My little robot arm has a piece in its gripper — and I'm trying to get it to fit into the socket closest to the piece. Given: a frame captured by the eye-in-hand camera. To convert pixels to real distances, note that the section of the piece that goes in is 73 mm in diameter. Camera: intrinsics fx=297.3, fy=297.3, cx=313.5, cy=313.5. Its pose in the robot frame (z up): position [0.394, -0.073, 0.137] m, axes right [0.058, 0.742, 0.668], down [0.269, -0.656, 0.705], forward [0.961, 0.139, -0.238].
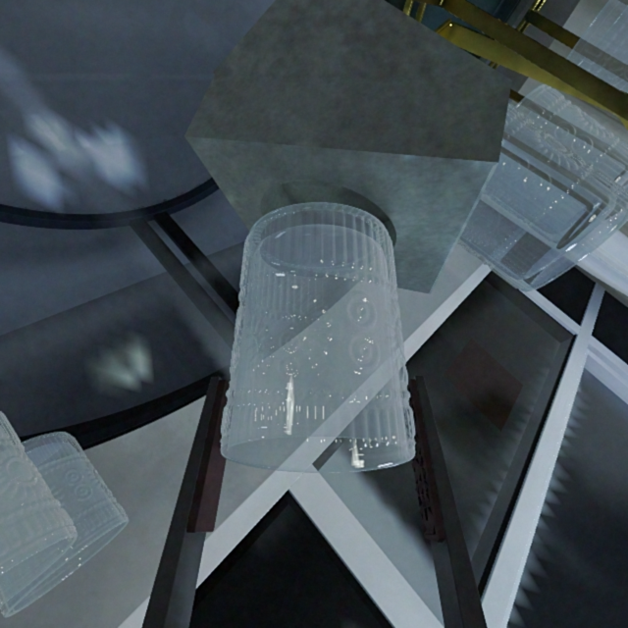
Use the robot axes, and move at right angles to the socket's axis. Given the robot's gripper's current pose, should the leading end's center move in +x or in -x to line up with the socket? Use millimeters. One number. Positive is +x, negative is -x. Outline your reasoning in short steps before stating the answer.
Move right ≈ 2.2 mm, along [0.19, 0.52, 0.84]
Move away from the camera ≈ 7.3 mm, along [0.98, -0.10, -0.16]
x: 2.2 × 0.19 + 7.3 × 0.98 = 7.6 mm
So: 7.6
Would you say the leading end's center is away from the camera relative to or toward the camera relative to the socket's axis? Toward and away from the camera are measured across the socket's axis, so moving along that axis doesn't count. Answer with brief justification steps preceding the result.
Leading end at [318, 242], socket at [326, 229]
Gap along the axis ≈ 12.3 mm
Pushed straight in, it lands at [324, 221]
Its miss has a component of 7.3 px toward the camera
Scale that way ≈ 1.01 px/mm
Offset = 7.3 / 1.01 = 7.2 mm
So: Toward
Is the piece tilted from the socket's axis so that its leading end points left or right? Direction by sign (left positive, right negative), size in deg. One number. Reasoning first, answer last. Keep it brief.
Leading end at [318, 242]
50 mm back along its center line: [317, 340]
If it were straight, that would be at [288, 336]
The difference has a component of 29.3 px right
At about 2.17 px/mm, that's 29.3 / 2.17 = 13.5 mm
Its rear end leans asin(13.5 / 50) = 16° that way, so its leading end points left
So: 16
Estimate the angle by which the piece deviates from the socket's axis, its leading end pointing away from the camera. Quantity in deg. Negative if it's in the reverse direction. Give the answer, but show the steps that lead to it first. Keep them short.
If it were straight, the piece would be seen about 63° from end-on
It's seen about 61° from end-on
Its rear end leans 63 - 61 = 2° toward the camera, so its leading end points away from the camera
So: 2
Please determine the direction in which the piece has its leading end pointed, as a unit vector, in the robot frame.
[-0.01, 0.68, -0.74]
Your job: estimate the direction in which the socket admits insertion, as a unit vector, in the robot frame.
[0.00, 0.85, -0.52]
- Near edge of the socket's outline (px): [341, 186]
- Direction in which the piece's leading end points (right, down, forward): [0.01, -0.97, 0.26]
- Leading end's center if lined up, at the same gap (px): [320, 249]
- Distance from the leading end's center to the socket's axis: 7.6 mm
